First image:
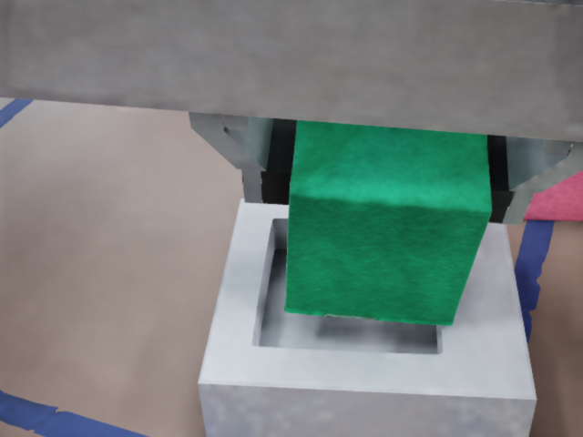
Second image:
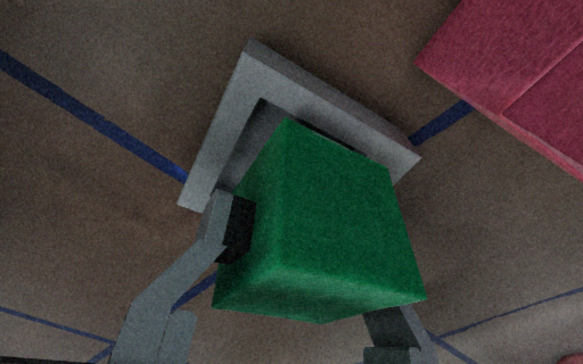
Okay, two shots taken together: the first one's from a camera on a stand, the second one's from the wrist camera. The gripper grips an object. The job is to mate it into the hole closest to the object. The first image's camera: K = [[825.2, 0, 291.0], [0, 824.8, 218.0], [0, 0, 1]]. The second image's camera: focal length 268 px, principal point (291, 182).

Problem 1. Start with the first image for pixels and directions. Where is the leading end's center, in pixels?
(370, 244)
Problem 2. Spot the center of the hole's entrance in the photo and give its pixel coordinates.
(349, 279)
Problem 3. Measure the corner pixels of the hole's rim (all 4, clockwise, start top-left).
(272, 217), (435, 222), (444, 355), (249, 346)
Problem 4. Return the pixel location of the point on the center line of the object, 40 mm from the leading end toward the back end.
(382, 151)
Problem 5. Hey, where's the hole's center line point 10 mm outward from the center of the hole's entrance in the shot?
(350, 253)
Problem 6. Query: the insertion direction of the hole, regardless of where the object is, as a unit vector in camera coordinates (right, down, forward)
[0.04, 0.78, 0.62]
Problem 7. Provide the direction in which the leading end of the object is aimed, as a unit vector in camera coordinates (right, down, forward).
[0.00, 0.62, 0.78]
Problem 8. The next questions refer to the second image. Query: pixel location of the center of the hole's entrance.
(284, 176)
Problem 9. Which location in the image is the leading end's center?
(303, 182)
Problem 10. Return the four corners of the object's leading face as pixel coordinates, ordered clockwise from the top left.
(285, 115), (389, 168), (314, 223), (230, 193)
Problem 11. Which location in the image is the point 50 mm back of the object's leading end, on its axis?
(300, 307)
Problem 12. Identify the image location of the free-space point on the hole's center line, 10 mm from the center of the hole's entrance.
(283, 190)
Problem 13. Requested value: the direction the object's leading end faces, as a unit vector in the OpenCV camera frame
[0.05, -0.77, 0.63]
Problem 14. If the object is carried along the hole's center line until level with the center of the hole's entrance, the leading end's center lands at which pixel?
(302, 171)
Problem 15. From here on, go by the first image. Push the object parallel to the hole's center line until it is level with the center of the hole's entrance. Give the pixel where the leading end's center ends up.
(370, 264)
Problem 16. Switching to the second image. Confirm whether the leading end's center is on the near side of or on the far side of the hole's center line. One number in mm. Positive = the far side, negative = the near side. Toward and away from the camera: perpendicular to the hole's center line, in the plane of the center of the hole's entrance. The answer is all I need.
-3
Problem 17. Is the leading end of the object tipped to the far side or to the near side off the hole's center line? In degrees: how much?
Near side, 13°
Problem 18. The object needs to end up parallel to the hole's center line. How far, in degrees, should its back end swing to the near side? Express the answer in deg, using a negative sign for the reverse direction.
13
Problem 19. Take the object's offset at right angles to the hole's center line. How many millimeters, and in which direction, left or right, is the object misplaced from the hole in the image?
9 mm, right
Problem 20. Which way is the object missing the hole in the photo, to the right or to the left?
It's missing it to the right.
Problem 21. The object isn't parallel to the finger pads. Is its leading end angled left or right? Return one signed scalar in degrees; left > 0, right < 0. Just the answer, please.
-1
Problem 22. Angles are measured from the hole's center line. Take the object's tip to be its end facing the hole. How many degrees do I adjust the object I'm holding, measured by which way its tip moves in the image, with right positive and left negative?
-4°
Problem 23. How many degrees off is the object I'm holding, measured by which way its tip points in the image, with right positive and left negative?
4°
